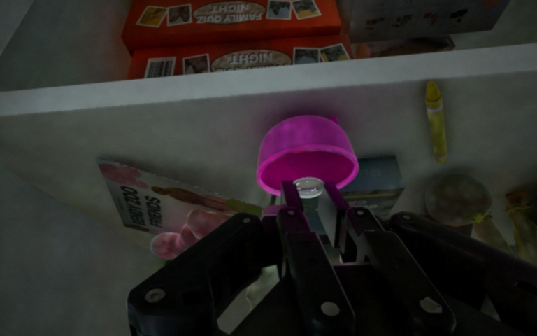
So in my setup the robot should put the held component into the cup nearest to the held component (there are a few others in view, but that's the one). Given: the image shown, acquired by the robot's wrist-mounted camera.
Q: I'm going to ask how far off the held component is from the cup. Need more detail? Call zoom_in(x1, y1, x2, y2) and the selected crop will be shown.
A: zoom_in(230, 110, 430, 310)
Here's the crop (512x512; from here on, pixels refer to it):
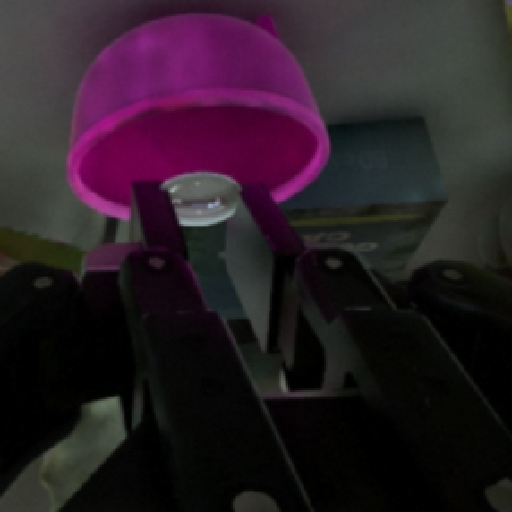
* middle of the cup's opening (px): [197, 171]
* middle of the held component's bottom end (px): [197, 185]
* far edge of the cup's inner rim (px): [203, 220]
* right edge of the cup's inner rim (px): [321, 157]
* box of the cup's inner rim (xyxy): [76, 106, 321, 221]
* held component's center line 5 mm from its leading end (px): [198, 206]
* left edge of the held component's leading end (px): [155, 189]
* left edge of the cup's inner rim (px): [78, 185]
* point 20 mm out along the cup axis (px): [207, 254]
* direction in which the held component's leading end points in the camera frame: [-0.02, -0.90, 0.44]
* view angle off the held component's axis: 67°
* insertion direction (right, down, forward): [-0.04, -0.87, 0.50]
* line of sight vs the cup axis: 63°
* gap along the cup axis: 3.3 mm
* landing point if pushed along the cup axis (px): [195, 172]

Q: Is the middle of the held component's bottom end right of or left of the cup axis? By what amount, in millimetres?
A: left, 0.5 mm

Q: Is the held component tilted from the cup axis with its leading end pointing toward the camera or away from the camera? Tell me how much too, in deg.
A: toward, 3°

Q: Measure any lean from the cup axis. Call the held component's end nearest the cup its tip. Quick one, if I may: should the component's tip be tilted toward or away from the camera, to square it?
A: Away
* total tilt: 4°
